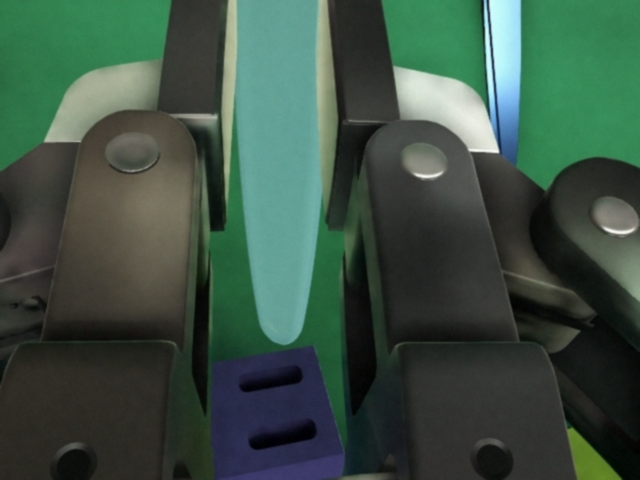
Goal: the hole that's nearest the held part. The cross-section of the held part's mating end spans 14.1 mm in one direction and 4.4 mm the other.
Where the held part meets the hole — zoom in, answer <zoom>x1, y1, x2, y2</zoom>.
<zoom>140, 140, 420, 420</zoom>
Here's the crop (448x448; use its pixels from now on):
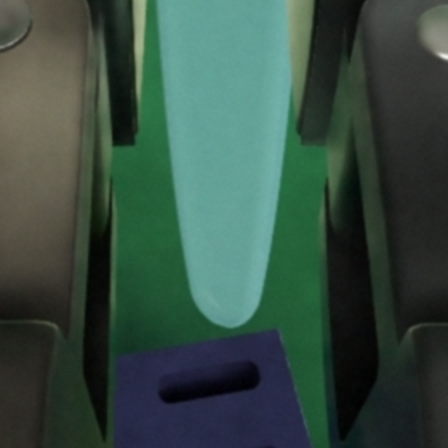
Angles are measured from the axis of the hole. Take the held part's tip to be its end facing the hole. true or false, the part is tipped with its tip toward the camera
true
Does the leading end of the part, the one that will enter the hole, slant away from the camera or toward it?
toward
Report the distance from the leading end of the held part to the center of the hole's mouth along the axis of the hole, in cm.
1.3 cm
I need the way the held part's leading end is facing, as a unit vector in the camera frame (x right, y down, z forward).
[-0.04, 0.84, 0.55]
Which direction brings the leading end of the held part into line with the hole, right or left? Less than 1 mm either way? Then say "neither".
left
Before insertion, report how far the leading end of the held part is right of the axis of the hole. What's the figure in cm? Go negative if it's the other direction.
0.2
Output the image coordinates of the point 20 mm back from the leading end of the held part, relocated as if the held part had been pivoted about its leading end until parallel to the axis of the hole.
[224, 221]
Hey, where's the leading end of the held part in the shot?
[224, 322]
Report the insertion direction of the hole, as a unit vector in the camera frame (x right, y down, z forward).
[-0.04, 0.72, 0.70]
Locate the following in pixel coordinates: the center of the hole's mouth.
[209, 381]
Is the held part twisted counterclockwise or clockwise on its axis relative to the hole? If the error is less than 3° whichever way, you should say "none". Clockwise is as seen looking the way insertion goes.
clockwise
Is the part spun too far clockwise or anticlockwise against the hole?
clockwise
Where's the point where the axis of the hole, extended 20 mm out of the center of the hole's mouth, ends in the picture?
[207, 293]
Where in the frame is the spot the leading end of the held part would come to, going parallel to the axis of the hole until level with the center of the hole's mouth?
[225, 379]
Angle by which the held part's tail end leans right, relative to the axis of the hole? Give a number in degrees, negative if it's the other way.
0.6
